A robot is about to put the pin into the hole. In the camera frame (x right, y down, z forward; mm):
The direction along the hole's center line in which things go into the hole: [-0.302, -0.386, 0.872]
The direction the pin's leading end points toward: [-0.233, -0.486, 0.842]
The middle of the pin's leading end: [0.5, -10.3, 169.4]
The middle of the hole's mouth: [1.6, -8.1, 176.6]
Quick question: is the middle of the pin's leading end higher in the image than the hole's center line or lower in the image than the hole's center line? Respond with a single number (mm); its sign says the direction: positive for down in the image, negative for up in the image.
-4.9
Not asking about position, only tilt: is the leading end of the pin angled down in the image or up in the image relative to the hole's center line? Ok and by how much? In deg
6 deg up
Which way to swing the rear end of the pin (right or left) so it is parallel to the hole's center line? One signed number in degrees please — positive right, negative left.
+4
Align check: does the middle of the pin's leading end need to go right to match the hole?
yes
